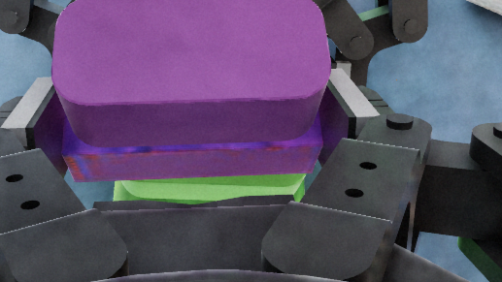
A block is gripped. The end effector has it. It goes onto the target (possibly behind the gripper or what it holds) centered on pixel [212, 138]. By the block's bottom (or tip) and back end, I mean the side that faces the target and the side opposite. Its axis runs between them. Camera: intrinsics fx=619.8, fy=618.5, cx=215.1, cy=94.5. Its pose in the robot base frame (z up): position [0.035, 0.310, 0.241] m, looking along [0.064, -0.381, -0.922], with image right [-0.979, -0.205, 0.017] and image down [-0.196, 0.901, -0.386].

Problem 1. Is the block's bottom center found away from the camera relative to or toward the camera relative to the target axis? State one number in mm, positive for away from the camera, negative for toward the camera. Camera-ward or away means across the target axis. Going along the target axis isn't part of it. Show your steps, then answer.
Bottom at [192, 125], target at [212, 138]
Gap along the axis ≈ 18.2 mm
Pushed straight on, it lands at [193, 145]
Its miss has a component of 7.0 px toward the camera
Scale that way ≈ 3.08 px/mm
Offset = 7.0 / 3.08 = 2.3 mm
Final answer: -2.3

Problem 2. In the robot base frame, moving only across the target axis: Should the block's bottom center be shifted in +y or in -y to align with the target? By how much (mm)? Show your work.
Move right ≈ 5.7 mm, along [-0.98, -0.22, 0.00]
Move away from the camera ≈ 2.3 mm, along [0.22, -0.98, 0.00]
y: 5.7 × -0.22 + 2.3 × -0.98 = -3.5 mm
Final answer: 3.5 mm -y

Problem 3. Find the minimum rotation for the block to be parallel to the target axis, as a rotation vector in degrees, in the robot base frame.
[-6, -1, 0]

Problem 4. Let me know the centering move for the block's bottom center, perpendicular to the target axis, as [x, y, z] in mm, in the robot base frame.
[-5.1, -3.5, 0.0]

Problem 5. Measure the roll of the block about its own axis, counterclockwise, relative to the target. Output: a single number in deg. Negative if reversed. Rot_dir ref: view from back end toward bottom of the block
4

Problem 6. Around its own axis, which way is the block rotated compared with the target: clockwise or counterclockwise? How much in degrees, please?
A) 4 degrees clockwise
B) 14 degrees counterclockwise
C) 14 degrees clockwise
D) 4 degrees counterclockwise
D

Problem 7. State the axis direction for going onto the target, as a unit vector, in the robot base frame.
[0.00, 0.00, -1.00]

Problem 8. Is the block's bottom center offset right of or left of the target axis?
Left

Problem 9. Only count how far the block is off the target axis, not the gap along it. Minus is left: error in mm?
-5.7 mm

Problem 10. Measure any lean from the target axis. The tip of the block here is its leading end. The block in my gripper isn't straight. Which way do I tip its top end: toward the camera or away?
Toward the camera.

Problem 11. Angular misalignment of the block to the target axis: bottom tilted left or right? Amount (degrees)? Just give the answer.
0 degrees

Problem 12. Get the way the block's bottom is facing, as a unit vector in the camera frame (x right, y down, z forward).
[-0.02, 0.48, 0.88]

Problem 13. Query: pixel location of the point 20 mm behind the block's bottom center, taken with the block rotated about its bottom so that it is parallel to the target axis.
[191, 98]
